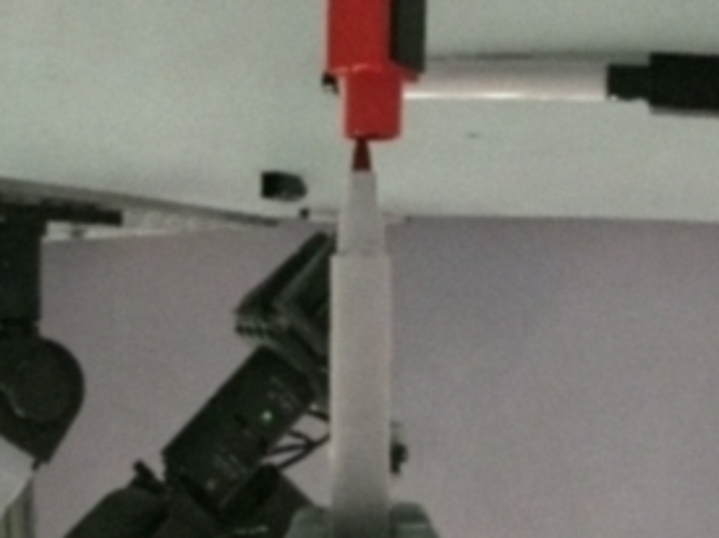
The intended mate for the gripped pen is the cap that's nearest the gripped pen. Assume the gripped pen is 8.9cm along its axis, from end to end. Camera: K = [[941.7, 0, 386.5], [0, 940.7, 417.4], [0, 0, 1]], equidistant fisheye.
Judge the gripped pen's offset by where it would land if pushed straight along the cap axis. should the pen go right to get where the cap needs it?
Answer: yes
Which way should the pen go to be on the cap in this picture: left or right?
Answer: right
